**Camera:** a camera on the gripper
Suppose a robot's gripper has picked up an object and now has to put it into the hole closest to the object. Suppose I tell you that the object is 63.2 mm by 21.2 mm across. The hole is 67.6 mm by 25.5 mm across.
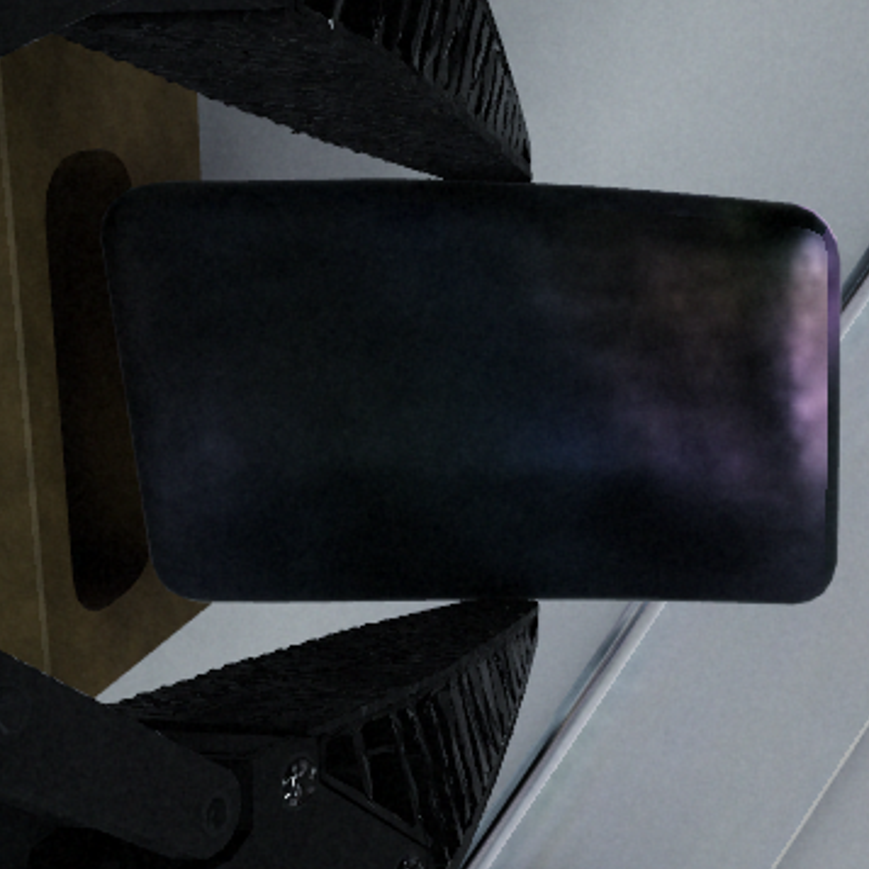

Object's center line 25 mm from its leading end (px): (309, 393)

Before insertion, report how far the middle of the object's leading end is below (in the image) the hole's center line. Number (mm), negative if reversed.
+0.3
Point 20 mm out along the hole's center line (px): (247, 397)
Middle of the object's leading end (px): (136, 389)
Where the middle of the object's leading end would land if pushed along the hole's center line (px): (104, 387)
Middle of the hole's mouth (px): (104, 384)
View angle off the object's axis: 62°

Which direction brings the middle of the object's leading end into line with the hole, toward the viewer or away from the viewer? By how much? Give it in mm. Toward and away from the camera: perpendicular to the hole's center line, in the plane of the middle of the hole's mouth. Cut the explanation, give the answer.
0.0 mm

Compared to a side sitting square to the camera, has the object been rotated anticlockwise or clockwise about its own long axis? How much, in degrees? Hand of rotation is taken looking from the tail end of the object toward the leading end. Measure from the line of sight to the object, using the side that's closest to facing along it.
10° anticlockwise
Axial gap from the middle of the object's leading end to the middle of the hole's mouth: 4.5 mm

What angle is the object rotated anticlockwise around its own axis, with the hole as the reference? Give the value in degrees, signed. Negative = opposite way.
-1

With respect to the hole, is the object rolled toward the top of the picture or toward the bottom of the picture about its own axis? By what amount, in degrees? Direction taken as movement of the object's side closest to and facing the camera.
1° up

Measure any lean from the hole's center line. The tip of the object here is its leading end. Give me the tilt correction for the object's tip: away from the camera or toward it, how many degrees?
Toward the camera, 4°

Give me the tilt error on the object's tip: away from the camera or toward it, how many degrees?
Away from the camera, 4°
